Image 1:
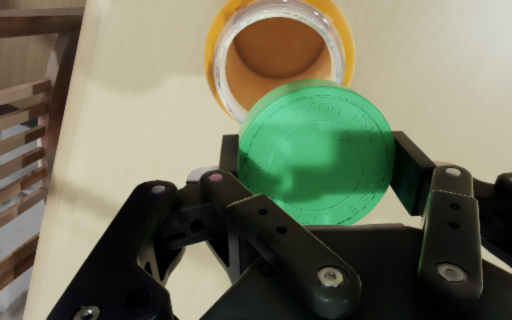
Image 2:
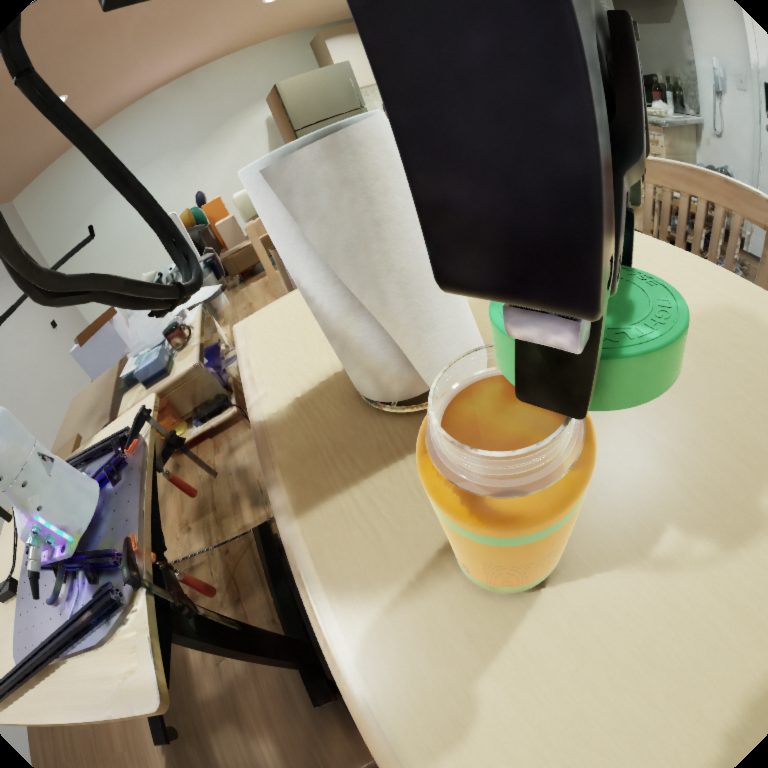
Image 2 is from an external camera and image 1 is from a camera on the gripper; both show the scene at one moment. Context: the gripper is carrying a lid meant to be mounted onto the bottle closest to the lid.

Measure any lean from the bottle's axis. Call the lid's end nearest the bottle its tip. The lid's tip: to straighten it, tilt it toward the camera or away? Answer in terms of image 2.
Away, by 8°.

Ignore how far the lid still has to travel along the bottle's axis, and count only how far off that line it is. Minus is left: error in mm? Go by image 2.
33.6 mm

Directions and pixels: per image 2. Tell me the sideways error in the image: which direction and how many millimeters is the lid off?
Right, 33.6 mm

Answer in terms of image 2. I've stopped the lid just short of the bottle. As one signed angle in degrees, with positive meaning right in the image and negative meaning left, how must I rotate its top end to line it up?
2°

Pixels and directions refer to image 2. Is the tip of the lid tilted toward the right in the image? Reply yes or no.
yes

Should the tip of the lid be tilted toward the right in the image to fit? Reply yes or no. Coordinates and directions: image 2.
no
